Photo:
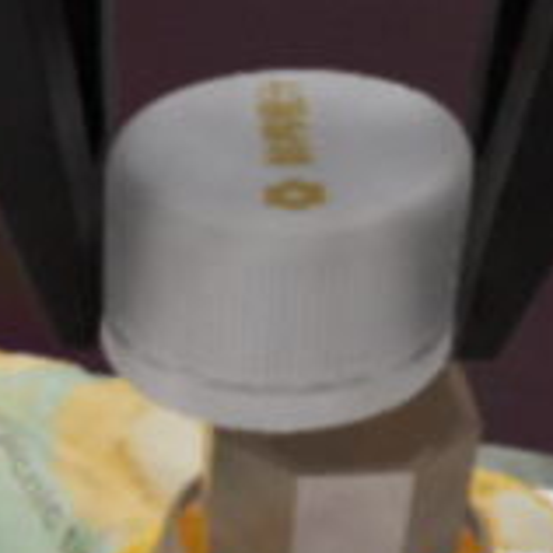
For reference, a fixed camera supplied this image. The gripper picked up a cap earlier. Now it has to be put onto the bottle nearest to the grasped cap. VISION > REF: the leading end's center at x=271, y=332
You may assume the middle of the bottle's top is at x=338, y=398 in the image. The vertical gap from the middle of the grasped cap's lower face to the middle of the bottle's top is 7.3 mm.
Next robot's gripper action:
Shift the cap 6.6 mm to the right. Then guide it straight on.
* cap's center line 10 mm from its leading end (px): x=278, y=237
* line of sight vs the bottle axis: 56°
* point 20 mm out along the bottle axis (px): x=359, y=206
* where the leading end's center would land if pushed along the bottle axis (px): x=266, y=397
